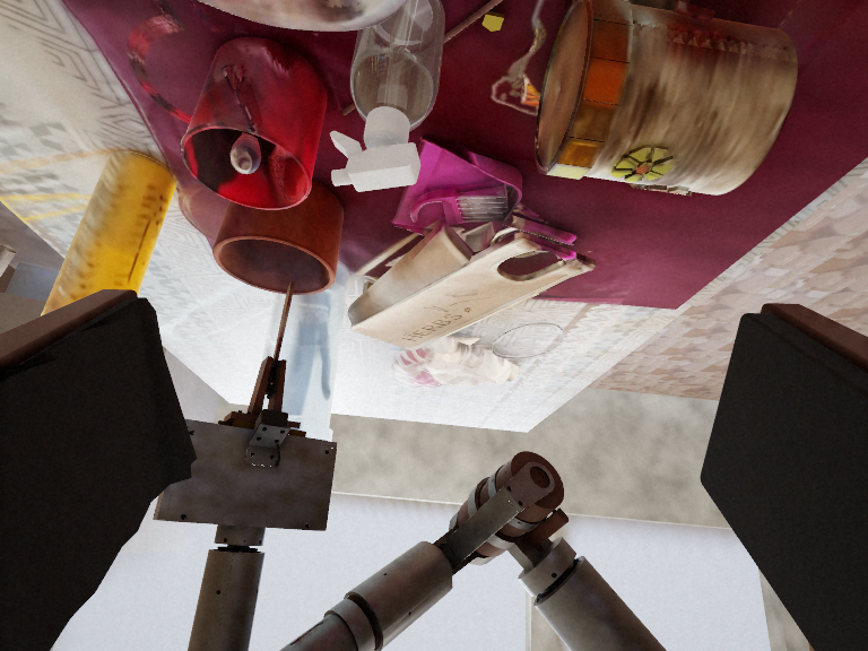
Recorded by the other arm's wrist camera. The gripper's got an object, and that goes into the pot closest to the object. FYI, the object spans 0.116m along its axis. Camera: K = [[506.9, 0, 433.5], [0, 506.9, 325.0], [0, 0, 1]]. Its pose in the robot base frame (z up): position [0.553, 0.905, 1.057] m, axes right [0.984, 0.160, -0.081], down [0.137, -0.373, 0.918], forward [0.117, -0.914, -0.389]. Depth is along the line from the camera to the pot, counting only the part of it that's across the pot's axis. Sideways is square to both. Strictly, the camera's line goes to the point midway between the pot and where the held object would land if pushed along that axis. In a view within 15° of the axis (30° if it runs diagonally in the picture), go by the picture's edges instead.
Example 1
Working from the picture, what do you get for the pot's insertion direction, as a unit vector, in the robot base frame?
[0.00, 0.00, -1.00]
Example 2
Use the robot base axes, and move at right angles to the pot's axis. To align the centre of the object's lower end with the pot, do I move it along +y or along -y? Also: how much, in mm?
Unclear from this view: somewhere between 15 mm +y and 26 mm +y. A closer look or another angle would help.
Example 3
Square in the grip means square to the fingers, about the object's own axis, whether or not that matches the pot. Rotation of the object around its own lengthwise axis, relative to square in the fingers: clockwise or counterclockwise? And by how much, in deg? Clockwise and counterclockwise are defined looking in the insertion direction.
Can't tell exactly from this view: probably between 24° clockwise and 17° counterclockwise. I'd look again from closer, or from another side.
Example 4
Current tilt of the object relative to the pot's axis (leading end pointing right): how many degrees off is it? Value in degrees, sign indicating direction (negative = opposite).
0
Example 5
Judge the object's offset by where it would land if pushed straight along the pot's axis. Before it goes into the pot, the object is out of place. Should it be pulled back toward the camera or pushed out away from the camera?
Pulled back
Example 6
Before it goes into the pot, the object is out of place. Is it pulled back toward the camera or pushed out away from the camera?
Pushed out
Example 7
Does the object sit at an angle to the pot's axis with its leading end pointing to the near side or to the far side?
far side
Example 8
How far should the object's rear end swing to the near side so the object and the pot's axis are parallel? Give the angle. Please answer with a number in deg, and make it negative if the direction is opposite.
-4
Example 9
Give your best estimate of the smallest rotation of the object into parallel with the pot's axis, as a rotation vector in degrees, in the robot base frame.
[4, -1, 0]
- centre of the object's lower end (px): (291, 284)
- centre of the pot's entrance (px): (275, 268)
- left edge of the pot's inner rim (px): (218, 255)
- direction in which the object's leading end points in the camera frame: [0.06, -0.89, 0.44]
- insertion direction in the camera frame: [0.08, -0.92, 0.39]
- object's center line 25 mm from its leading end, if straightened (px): (287, 304)
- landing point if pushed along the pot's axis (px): (292, 279)
